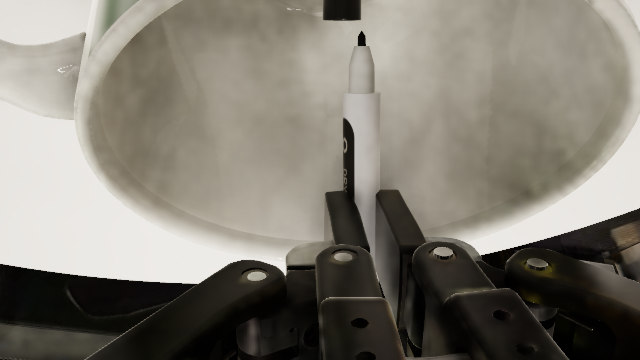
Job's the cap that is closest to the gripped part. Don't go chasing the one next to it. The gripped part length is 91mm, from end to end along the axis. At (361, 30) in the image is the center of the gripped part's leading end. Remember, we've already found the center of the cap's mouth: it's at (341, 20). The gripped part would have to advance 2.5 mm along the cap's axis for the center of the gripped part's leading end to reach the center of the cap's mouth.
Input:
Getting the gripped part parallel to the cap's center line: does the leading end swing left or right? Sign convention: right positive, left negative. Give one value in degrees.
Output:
1

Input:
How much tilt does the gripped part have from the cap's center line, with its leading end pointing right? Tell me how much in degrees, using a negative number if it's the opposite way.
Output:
-1

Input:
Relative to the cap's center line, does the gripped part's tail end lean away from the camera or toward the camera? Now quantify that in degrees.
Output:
toward, 1°
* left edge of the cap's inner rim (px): (327, 20)
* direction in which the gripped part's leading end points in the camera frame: [-0.01, -0.98, -0.22]
